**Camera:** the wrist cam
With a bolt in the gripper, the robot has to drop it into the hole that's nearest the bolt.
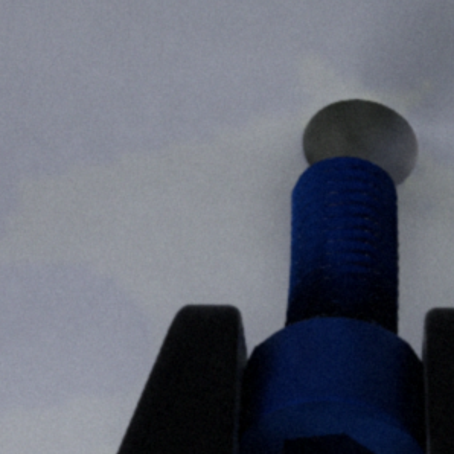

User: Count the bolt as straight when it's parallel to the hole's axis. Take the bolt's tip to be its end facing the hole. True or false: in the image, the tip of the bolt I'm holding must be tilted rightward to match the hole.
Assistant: True
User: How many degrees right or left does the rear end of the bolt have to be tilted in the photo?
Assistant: 6° left.
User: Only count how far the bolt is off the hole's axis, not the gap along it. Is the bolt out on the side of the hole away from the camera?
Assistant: No
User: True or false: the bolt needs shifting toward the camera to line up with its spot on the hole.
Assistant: False
